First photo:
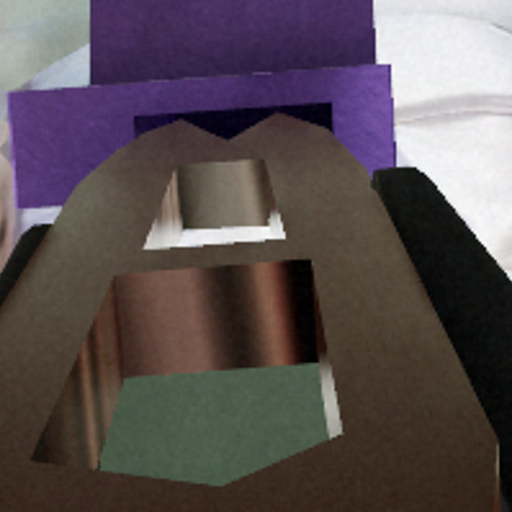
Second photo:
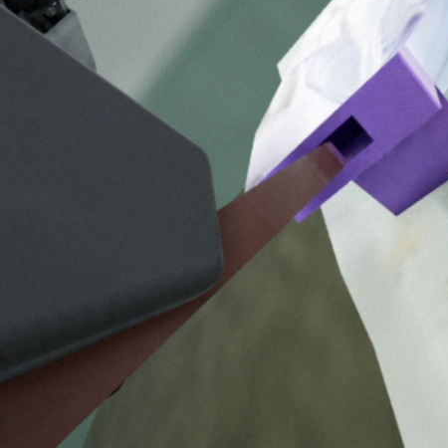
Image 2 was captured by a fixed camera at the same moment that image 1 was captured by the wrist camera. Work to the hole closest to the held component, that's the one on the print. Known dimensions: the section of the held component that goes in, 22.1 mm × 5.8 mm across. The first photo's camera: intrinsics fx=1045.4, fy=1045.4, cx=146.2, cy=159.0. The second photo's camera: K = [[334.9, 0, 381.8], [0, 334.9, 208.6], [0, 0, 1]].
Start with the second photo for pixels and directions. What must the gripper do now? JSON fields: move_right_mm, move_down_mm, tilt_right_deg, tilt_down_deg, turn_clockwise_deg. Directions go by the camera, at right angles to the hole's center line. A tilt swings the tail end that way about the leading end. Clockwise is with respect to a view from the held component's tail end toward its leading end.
{"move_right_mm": -0.1, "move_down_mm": -0.2, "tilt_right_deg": 8, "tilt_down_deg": 2, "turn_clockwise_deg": 0}
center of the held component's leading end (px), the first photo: (230, 140)
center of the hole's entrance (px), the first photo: (232, 140)
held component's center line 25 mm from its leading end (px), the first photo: (227, 178)
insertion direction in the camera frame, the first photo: [0.18, -0.06, 0.98]
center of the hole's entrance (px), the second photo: (326, 159)
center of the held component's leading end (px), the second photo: (323, 165)
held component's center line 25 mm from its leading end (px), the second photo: (265, 213)
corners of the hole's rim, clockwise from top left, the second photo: (282, 177), (351, 115), (374, 140), (304, 198)
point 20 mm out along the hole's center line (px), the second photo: (301, 195)
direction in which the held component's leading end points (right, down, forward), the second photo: [0.23, -0.43, 0.87]
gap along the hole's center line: 3.5 mm
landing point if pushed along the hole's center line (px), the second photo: (327, 160)
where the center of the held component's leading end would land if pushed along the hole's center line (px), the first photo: (233, 138)
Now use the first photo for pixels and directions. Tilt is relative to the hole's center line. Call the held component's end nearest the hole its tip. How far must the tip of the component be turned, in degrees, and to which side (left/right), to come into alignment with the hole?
5.3 degrees, right
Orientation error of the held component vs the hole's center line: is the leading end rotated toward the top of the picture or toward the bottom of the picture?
up
